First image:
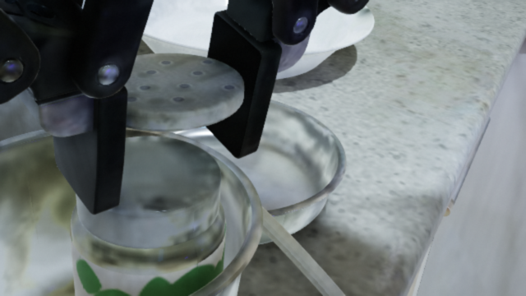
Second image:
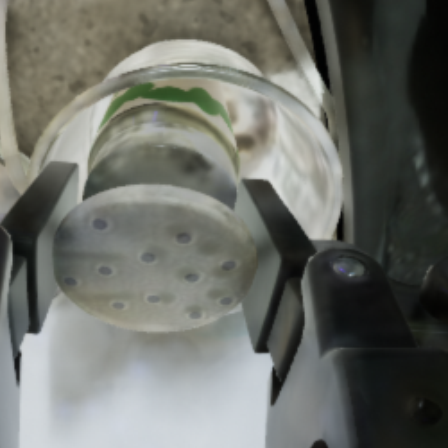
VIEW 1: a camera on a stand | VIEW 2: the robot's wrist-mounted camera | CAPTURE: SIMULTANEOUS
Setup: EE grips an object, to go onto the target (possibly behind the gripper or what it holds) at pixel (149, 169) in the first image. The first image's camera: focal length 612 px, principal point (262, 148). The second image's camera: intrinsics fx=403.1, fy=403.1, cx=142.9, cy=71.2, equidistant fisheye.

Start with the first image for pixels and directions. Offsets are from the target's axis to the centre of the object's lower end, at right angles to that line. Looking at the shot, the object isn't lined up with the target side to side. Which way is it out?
Right
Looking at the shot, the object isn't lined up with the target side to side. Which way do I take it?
Left
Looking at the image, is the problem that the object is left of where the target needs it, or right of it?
It's right of it.
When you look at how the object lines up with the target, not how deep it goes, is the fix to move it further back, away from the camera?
Yes
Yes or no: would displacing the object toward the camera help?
No
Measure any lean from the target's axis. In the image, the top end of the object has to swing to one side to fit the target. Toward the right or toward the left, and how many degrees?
Toward the right, 2.5°
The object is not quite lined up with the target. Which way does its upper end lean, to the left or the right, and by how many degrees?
To the left, 2.5°
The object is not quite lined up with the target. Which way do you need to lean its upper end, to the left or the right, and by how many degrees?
To the right, 2.5°
